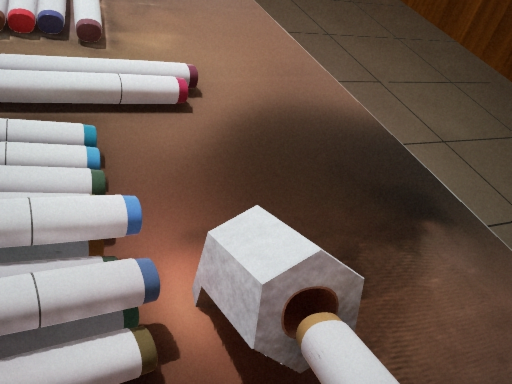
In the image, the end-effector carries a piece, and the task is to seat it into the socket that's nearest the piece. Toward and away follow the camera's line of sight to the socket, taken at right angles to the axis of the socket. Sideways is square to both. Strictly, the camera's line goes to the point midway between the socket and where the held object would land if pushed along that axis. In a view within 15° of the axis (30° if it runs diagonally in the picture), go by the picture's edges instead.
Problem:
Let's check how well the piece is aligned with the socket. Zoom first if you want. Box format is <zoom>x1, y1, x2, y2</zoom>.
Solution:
<zoom>270, 244, 410, 384</zoom>
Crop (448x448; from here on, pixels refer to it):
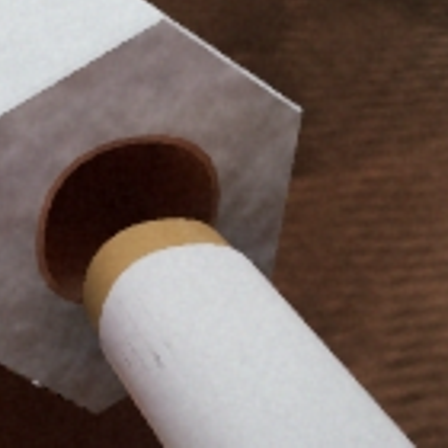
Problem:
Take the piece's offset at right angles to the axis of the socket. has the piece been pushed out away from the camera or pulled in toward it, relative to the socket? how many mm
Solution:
pushed out away from the camera, 4 mm
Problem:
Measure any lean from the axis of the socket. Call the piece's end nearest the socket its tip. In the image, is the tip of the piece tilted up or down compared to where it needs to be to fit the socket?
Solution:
up
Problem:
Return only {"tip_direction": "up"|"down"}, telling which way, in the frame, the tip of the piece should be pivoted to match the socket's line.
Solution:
{"tip_direction": "down"}
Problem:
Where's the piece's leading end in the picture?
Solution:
(151, 273)
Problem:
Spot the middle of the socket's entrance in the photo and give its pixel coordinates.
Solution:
(129, 221)
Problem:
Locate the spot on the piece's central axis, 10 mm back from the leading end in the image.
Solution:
(200, 338)
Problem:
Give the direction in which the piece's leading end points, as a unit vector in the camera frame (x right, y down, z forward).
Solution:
[-0.33, -0.35, 0.88]
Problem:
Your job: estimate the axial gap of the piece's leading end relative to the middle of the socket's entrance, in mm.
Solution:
2 mm
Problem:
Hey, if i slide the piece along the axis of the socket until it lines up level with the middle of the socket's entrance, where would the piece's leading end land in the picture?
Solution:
(141, 264)
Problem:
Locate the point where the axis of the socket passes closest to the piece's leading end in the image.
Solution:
(140, 230)
